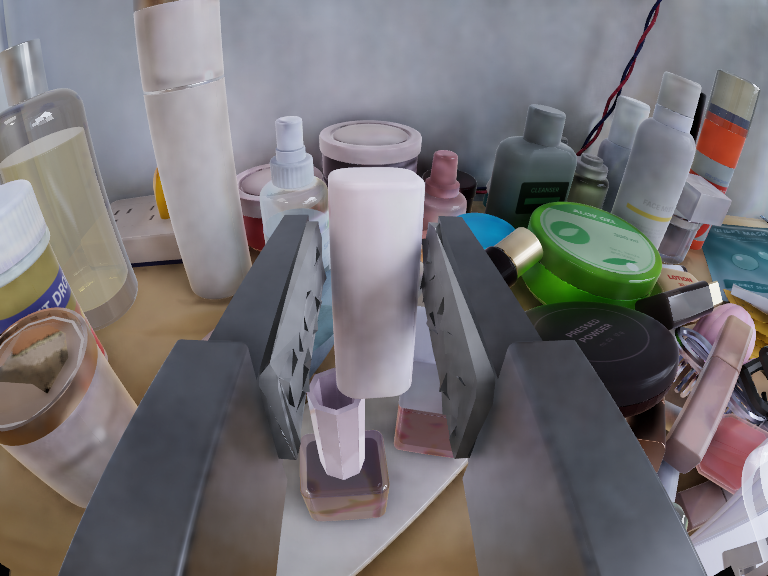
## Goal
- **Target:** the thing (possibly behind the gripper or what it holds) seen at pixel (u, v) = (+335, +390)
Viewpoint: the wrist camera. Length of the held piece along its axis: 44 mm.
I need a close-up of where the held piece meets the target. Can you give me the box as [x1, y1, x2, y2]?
[180, 140, 570, 530]
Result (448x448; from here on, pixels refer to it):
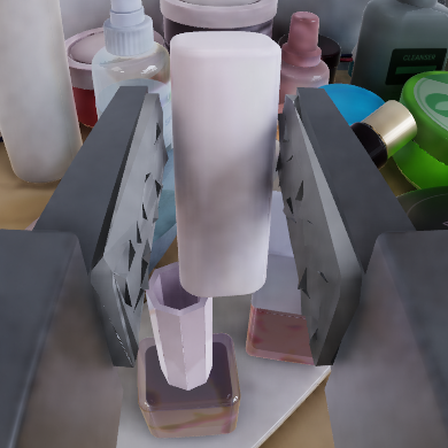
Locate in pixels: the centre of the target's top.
[178, 287]
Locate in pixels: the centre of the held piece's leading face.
[221, 269]
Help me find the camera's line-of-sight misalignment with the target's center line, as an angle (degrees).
36 deg
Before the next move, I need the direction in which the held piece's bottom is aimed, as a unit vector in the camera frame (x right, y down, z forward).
[-0.02, 0.89, 0.45]
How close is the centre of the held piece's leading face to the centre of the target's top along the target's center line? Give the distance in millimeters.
9.1 mm
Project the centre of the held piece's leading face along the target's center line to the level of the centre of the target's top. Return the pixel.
[220, 295]
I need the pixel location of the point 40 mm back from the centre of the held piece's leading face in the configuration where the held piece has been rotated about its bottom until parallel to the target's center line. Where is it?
[227, 82]
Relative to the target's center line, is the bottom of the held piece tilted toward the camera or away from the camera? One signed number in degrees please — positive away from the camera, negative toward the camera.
-12
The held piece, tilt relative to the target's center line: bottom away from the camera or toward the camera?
Toward
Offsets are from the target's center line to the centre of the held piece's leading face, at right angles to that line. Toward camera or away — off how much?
2.3 mm toward the camera.
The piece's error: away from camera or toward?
Toward the camera.
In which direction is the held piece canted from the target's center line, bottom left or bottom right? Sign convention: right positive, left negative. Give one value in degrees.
0
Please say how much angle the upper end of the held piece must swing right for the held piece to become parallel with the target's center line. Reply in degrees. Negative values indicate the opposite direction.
0
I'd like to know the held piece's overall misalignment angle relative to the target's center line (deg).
12 deg
